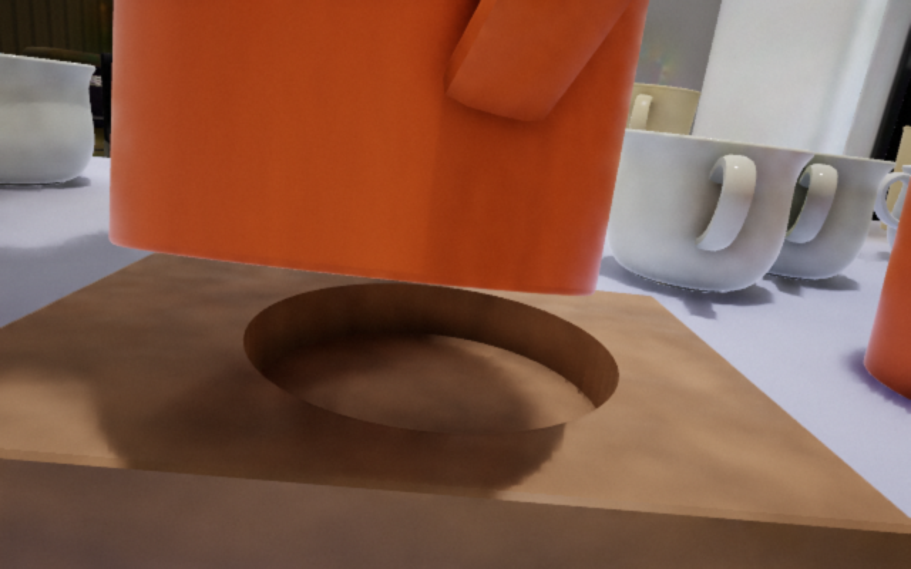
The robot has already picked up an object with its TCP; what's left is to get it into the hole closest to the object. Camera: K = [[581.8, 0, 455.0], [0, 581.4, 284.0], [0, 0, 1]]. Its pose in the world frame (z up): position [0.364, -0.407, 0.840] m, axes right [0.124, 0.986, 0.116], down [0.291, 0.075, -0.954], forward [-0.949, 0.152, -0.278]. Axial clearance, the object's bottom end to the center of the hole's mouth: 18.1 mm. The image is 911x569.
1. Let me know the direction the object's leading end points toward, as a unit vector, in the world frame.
[0.25, -0.03, -0.97]
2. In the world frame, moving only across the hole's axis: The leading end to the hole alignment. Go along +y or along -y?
+y
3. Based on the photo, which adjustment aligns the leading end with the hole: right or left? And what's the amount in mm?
13 mm right
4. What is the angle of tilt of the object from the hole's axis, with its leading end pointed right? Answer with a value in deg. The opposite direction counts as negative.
-1
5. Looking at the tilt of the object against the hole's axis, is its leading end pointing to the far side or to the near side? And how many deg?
14° to the near side
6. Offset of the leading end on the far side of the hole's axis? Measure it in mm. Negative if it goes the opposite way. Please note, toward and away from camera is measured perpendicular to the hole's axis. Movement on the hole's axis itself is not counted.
-21
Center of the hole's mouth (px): [435, 337]
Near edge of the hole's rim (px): [439, 432]
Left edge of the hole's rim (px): [250, 320]
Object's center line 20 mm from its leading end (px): [381, 138]
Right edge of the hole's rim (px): [610, 352]
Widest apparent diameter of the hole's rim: 376 px
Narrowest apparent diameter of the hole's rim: 144 px
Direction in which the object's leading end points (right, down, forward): [-0.11, 0.99, 0.03]
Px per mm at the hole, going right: 5.1
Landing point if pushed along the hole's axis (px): [358, 377]
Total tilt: 14°
